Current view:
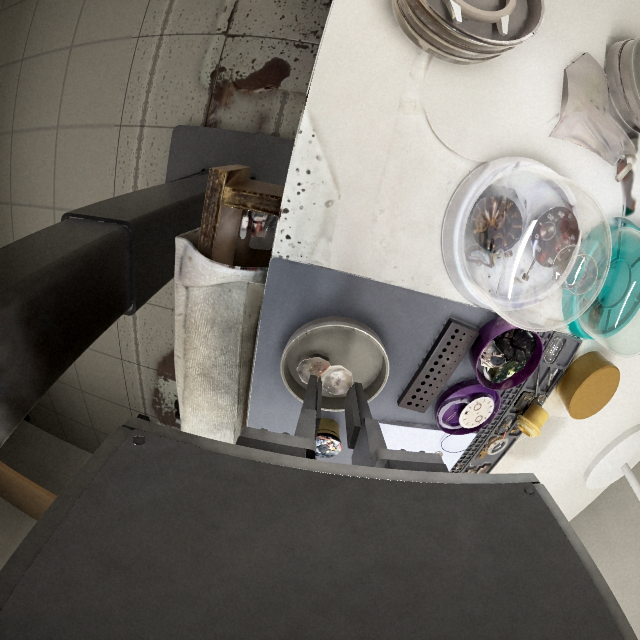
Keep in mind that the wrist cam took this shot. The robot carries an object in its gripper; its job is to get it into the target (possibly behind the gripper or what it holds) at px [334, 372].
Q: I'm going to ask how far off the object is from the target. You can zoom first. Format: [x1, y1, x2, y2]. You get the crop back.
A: [260, 260, 440, 440]
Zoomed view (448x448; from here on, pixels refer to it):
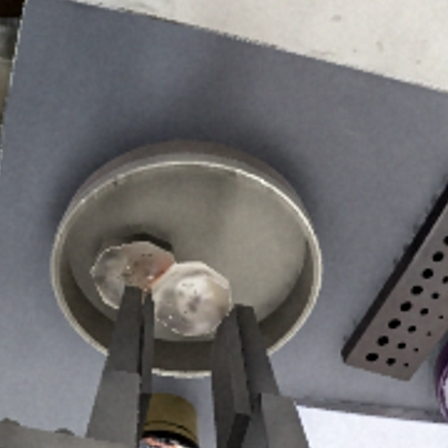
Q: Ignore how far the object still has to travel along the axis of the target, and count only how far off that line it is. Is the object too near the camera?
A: Yes
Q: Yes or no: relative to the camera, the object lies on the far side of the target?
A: No
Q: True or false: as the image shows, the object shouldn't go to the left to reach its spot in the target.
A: False
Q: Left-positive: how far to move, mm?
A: 1.3 mm
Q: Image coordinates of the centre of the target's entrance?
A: (186, 280)
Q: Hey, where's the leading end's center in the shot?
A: (191, 294)
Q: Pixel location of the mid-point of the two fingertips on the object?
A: (182, 326)
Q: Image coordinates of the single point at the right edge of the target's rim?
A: (313, 279)
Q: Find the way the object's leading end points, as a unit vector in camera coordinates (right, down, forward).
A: [0.04, -0.41, 0.91]
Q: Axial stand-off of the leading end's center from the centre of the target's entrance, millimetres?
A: 18.3 mm
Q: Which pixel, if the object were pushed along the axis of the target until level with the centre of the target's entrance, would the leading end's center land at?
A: (191, 247)
